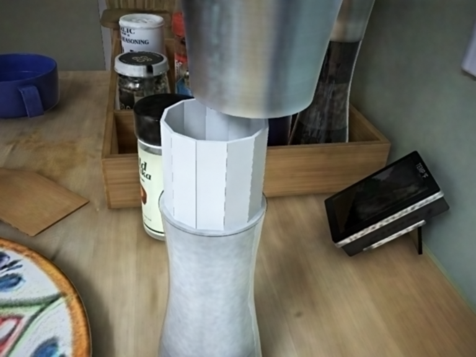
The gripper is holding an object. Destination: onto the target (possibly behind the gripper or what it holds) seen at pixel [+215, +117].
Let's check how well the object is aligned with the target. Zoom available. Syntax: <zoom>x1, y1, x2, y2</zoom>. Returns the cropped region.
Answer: <zoom>70, 0, 360, 290</zoom>
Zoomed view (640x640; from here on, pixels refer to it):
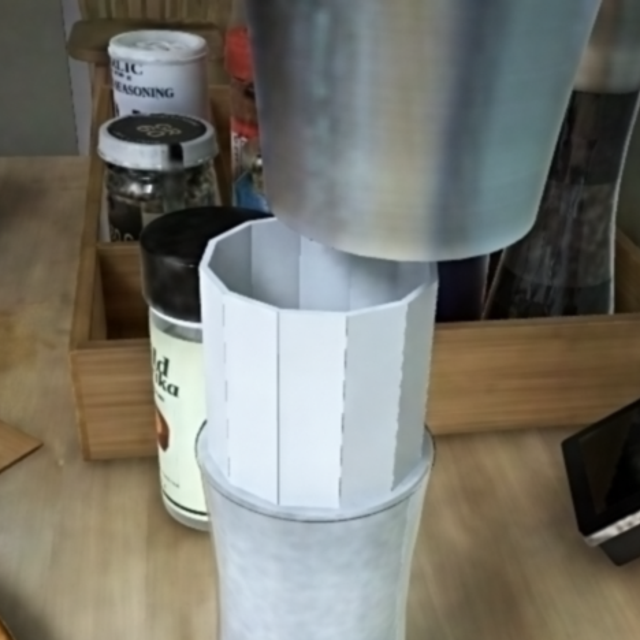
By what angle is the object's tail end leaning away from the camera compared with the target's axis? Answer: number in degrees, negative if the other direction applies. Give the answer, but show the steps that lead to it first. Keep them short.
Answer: Leading end at [400, 198]
30 mm back along its center line: [416, 22]
If it were straight, that would be at [413, 20]
The difference has a component of 1.8 px toward the camera
At about 1.37 px/mm, that's 1.8 / 1.37 = 1.3 mm
Its tail end leans asin(1.3 / 30) = 2° that way, so its leading end points away from the camera
=> -2
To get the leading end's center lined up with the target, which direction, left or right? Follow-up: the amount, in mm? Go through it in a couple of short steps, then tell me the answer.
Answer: Leading end at [400, 198], target at [321, 259]
Gap along the axis ≈ 9.7 mm
Pushed straight on, it lands at [397, 249]
Its miss has a component of 75.3 px right
Scale that way ≈ 5.58 px/mm
Offset = 75.3 / 5.58 = 13.5 mm
=> left, 13.5 mm
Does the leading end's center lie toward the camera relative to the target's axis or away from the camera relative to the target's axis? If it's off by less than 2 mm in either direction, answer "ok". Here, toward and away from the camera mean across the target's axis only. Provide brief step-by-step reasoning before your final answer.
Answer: Leading end at [400, 198], target at [321, 259]
Gap along the axis ≈ 9.7 mm
Pushed straight on, it lands at [397, 249]
Its miss has a component of 13.7 px away from the camera
Scale that way ≈ 2.34 px/mm
Offset = 13.7 / 2.34 = 5.9 mm
=> away
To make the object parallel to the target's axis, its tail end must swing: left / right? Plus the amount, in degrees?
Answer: left, 1°
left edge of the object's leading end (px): [264, 189]
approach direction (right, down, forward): [-0.05, 0.84, 0.54]
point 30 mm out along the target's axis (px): [325, 87]
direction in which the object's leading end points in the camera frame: [-0.07, 0.81, 0.58]
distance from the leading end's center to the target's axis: 14.7 mm
